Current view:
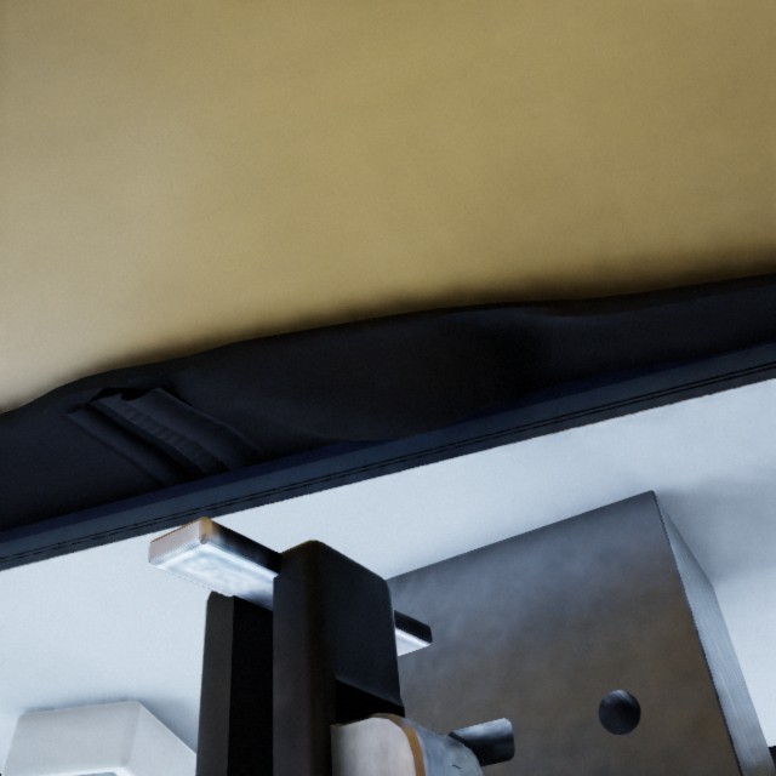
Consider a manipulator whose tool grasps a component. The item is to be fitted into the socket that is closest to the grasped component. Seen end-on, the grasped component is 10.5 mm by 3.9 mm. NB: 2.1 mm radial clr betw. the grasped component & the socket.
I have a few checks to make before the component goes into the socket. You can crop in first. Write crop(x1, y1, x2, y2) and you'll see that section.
crop(260, 516, 520, 776)
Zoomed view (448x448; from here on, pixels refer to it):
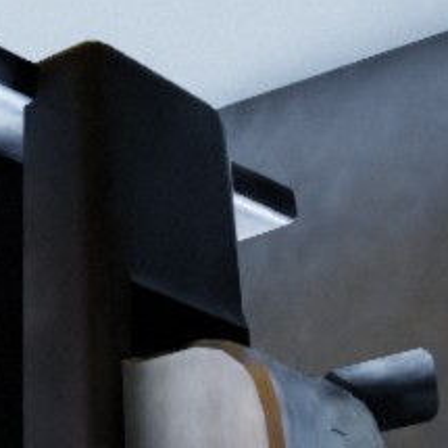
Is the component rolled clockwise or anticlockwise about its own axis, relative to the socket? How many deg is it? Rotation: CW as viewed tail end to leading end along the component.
Anticlockwise, 1 deg
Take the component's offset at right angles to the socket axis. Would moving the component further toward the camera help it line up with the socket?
Yes
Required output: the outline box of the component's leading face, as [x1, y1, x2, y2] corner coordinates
[214, 186, 301, 251]
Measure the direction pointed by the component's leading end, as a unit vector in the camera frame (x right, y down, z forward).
[0.54, 0.46, 0.70]
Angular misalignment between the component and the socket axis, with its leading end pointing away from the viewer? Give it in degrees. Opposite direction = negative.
+4
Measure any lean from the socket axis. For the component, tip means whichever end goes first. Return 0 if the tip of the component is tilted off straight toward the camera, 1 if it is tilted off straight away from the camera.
1
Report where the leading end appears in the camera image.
[257, 218]
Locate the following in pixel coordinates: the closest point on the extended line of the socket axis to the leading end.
[247, 309]
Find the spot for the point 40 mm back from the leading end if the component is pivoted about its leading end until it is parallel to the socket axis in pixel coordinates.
[27, 49]
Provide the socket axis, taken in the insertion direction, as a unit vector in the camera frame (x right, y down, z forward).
[0.52, 0.57, 0.63]
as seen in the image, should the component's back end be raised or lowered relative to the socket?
it should be raised.
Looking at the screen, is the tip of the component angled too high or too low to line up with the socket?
Too high
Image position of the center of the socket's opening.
[378, 395]
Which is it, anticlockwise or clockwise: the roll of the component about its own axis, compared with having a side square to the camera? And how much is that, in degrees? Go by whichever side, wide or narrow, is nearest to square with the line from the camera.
Anticlockwise, 36 deg
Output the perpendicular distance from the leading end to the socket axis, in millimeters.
9.5 mm
